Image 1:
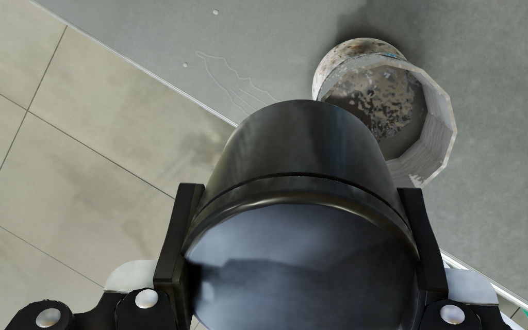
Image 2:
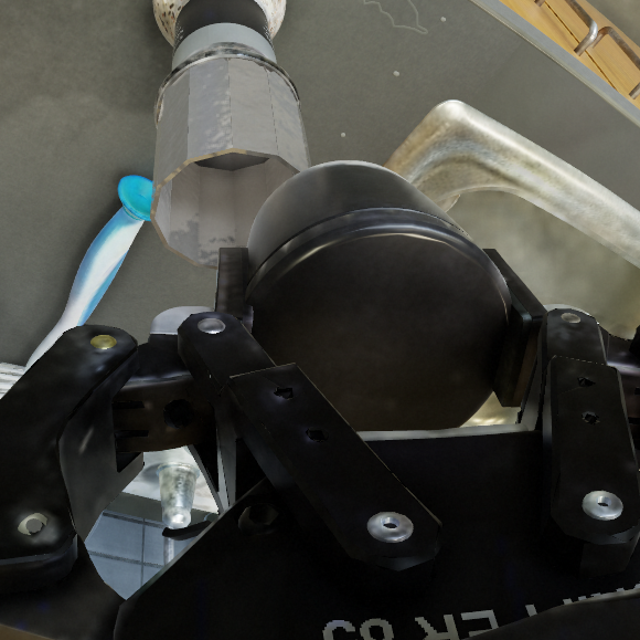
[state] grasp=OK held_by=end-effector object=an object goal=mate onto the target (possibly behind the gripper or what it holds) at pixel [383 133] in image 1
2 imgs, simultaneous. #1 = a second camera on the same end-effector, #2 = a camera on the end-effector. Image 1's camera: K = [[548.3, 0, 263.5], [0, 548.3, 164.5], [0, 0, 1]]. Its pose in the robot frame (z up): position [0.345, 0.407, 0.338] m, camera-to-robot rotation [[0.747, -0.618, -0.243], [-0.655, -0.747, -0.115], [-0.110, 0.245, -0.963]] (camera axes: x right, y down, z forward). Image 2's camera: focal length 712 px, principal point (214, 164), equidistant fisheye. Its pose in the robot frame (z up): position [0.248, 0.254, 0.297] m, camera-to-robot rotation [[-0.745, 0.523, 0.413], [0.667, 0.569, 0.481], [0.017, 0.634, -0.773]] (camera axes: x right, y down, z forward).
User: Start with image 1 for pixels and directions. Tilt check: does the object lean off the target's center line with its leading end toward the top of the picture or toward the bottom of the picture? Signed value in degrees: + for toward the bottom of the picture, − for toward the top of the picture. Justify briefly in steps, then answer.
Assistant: Leading end at (301, 167)
50 mm back along its center line: (300, 286)
If it were straight, that would be at (291, 222)
The difference has a component of 69.8 px toward the bottom of the picture
At about 3.92 px/mm, that's 69.8 / 3.92 = 17.8 mm
Its back end leans asin(17.8 / 50) = 21° that way, so its leading end points toward the top of the picture
=> -21

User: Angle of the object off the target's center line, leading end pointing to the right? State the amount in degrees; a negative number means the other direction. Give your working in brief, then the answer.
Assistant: Leading end at (301, 167)
50 mm back along its center line: (300, 286)
If it were straight, that would be at (291, 222)
The difference has a component of 9.2 px to the right
At about 4.22 px/mm, that's 9.2 / 4.22 = 2.2 mm
Its back end leans asin(2.2 / 50) = 3° that way, so its leading end points to the left
=> -3

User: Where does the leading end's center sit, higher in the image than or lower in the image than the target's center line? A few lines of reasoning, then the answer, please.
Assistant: Leading end at (301, 167), target at (383, 133)
Gap along the axis ≈ 22.2 mm
Pushed straight on, it lands at (304, 152)
Its miss has a component of 20.8 px toward the bottom of the picture
Scale that way ≈ 2.78 px/mm
Offset = 20.8 / 2.78 = 7.5 mm
=> lower
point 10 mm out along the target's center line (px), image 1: (386, 139)
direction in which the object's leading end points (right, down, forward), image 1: [0.06, -0.58, 0.82]
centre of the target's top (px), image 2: (234, 214)
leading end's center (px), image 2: (342, 249)
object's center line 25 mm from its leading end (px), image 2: (356, 295)
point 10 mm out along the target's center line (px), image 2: (236, 239)
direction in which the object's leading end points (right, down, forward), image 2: [0.03, -0.32, 0.95]
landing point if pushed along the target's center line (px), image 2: (330, 193)
